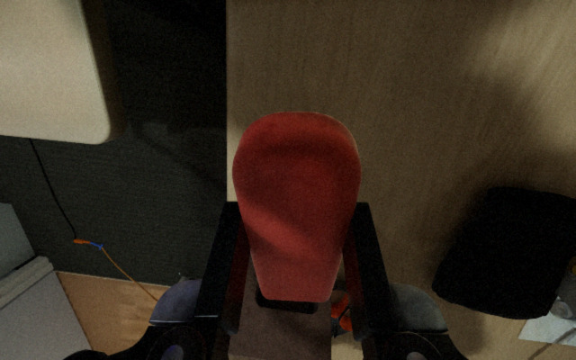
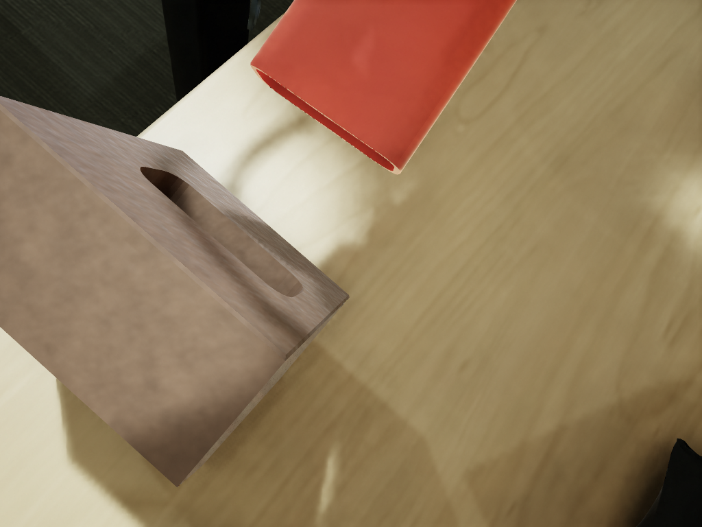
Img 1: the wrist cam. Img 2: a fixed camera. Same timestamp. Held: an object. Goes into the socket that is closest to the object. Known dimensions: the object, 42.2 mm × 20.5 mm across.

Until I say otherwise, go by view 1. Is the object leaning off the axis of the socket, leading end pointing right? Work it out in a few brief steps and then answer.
Leading end at [295, 283]
50 mm back along its center line: [296, 244]
If it were straight, that would be at [306, 255]
The difference has a component of 9.8 px left
At about 2.22 px/mm, that's 9.8 / 2.22 = 4.4 mm
Its back end leans asin(4.4 / 50) = 5° that way, so its leading end points right
So: Yes
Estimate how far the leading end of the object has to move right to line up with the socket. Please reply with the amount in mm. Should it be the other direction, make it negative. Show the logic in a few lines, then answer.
Leading end at [295, 283], socket at [287, 291]
Gap along the axis ≈ 36.0 mm
Pushed straight in, it lands at [291, 294]
Its miss has a component of 3.6 px right
Scale that way ≈ 1.32 px/mm
Offset = 3.6 / 1.32 = 2.7 mm
So: -2.7
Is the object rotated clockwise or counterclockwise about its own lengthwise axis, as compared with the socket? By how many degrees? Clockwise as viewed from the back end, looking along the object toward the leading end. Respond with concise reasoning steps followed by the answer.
Across its leading end, its midline runs from [262, 281] to [330, 284]
Matched to the socket, that would run from [262, 279] to [330, 287]
So it's rolled about 4° counterclockwise
So: 4° counterclockwise
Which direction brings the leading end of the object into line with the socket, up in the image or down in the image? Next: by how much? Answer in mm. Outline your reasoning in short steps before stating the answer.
Leading end at [295, 283], socket at [287, 291]
Gap along the axis ≈ 36.0 mm
Pushed straight in, it lands at [291, 294]
Its miss has a component of 3.7 px down in the image
Scale that way ≈ 1.47 px/mm
Offset = 3.7 / 1.47 = 2.5 mm
So: 2.5 mm up
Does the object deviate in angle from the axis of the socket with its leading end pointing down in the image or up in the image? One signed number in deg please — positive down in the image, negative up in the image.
6
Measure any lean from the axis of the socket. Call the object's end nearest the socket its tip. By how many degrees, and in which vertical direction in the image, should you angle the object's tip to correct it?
6° up
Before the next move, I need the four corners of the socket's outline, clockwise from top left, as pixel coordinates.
[260, 268], [319, 277], [318, 315], [252, 305]
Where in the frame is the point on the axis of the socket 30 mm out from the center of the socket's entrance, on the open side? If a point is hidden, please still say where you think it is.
[290, 281]
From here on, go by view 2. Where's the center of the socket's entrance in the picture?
[226, 231]
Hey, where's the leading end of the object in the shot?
[326, 123]
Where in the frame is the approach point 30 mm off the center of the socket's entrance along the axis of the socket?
[302, 136]
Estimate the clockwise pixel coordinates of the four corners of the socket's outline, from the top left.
[128, 163], [176, 173], [308, 288], [286, 301]
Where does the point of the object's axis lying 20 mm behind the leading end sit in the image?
[374, 52]
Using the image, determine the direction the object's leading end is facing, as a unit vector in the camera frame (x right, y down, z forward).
[-0.57, 0.82, 0.04]
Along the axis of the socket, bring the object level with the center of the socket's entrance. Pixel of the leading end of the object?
[232, 239]
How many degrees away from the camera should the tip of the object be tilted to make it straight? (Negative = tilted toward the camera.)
6°
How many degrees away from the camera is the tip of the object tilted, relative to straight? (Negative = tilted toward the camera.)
-6°
